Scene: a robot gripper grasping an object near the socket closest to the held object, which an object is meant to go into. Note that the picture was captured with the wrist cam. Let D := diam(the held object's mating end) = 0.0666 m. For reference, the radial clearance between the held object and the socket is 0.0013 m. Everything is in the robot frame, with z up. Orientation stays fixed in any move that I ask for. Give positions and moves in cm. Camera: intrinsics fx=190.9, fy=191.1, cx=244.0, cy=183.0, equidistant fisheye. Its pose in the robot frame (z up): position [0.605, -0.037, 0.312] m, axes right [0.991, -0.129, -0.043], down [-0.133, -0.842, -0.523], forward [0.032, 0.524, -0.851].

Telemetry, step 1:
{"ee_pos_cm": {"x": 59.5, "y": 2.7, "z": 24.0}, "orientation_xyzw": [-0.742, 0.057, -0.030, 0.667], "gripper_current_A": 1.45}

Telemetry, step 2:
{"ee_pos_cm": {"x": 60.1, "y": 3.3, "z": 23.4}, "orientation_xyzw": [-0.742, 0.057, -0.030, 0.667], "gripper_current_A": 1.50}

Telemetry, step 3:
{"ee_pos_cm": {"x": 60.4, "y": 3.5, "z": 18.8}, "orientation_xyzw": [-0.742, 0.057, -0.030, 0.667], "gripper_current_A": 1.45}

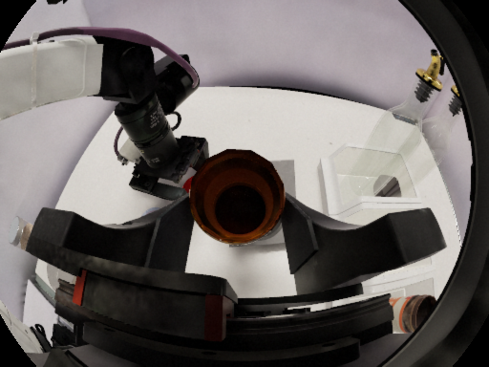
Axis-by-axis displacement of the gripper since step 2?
{"x": 0.3, "y": 0.2, "z": -4.6}
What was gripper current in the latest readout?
1.45 A
